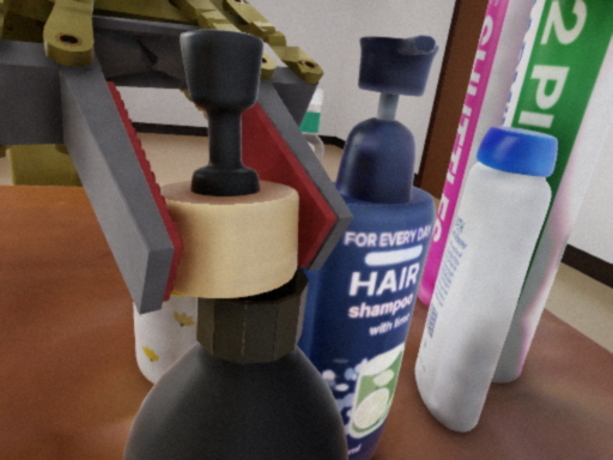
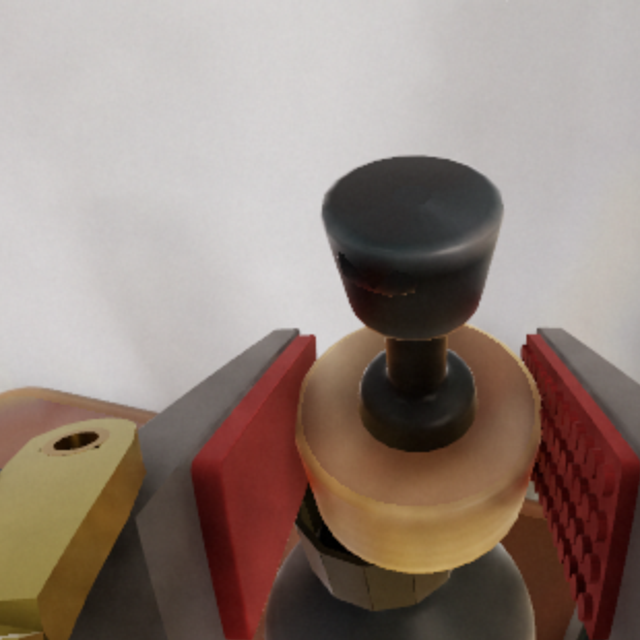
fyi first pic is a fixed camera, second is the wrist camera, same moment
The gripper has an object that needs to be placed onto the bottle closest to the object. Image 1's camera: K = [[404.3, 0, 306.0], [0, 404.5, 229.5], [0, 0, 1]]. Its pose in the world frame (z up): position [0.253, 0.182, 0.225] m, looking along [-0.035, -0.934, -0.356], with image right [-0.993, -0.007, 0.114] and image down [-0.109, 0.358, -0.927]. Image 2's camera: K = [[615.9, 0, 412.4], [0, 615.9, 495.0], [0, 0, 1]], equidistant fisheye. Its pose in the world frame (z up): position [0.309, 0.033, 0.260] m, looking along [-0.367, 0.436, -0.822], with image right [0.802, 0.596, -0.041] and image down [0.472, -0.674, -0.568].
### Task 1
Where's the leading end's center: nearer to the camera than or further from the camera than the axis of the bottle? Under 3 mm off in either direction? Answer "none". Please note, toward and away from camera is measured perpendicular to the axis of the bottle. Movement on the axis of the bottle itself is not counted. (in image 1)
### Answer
nearer
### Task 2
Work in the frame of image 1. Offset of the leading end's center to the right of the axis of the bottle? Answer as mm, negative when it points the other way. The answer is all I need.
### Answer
-7.1
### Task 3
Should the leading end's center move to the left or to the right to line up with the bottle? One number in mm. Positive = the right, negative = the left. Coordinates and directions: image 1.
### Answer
7.1
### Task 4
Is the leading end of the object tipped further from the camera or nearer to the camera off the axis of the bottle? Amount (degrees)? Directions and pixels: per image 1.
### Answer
5° nearer
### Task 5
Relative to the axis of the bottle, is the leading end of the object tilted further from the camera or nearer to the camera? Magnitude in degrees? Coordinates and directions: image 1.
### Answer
5° nearer
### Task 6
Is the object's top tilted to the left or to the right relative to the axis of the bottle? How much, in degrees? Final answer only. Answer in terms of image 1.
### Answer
4° left
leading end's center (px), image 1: (228, 270)
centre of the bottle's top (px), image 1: (253, 275)
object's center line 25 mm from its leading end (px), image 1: (225, 178)
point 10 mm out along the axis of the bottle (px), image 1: (256, 243)
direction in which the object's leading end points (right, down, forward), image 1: [-0.03, 0.96, 0.28]
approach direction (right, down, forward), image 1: [-0.11, 0.93, 0.36]
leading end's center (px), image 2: (419, 477)
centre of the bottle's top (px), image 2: (375, 489)
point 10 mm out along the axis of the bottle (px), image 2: (370, 455)
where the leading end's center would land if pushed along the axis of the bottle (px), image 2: (420, 488)
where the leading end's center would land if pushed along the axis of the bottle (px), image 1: (227, 281)
